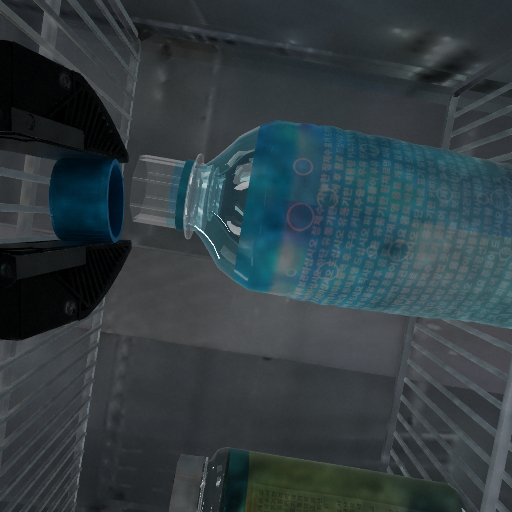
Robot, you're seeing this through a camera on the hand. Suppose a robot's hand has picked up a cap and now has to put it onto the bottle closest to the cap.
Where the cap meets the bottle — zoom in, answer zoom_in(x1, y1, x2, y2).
zoom_in(30, 130, 200, 300)
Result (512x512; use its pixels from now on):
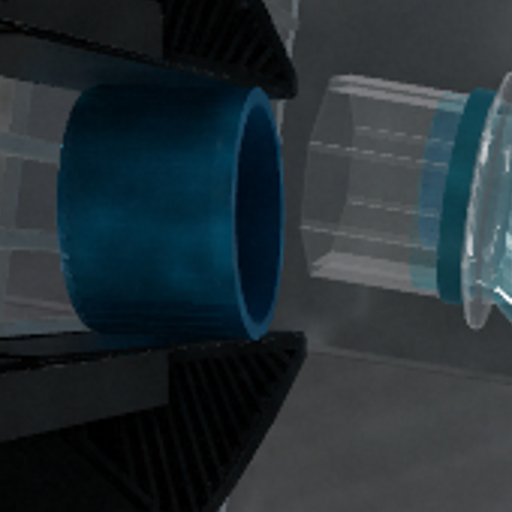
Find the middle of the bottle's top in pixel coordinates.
(329, 174)
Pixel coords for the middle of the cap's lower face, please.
(261, 215)
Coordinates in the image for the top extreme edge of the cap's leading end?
(260, 86)
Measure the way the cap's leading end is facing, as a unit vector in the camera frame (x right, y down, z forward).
[1.00, 0.02, 0.10]
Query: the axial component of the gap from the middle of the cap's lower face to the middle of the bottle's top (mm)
8
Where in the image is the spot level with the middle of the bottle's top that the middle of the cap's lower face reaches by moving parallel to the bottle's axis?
(323, 225)
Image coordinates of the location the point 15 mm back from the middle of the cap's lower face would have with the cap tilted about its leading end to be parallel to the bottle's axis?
(141, 195)
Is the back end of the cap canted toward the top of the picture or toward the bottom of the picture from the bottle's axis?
Down
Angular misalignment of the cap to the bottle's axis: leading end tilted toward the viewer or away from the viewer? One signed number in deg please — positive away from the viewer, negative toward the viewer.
5
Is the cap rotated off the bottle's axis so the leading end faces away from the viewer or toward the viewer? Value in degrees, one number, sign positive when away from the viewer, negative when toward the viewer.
5
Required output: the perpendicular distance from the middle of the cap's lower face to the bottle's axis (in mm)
7
